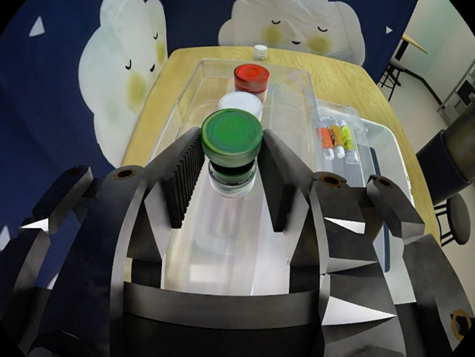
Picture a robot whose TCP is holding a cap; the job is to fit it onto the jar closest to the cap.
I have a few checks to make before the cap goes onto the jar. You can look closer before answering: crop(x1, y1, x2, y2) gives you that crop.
crop(180, 90, 280, 190)
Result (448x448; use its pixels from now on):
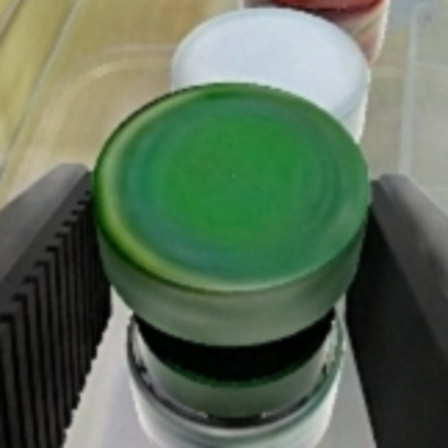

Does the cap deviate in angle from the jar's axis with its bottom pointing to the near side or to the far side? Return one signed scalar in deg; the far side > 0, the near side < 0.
0

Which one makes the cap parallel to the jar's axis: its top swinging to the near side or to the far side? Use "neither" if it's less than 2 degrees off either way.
neither

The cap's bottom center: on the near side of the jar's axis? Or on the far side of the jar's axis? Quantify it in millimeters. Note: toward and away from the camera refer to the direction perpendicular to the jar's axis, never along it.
2.7 mm to the far side
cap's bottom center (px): (230, 234)
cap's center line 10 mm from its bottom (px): (231, 183)
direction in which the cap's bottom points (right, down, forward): [-0.03, 0.44, 0.90]
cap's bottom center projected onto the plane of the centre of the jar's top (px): (230, 282)
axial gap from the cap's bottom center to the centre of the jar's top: 11.1 mm
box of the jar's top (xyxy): [133, 219, 335, 388]

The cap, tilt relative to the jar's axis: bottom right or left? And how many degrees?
1 degree left
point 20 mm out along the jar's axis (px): (234, 206)
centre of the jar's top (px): (234, 298)
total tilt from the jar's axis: 1 degree
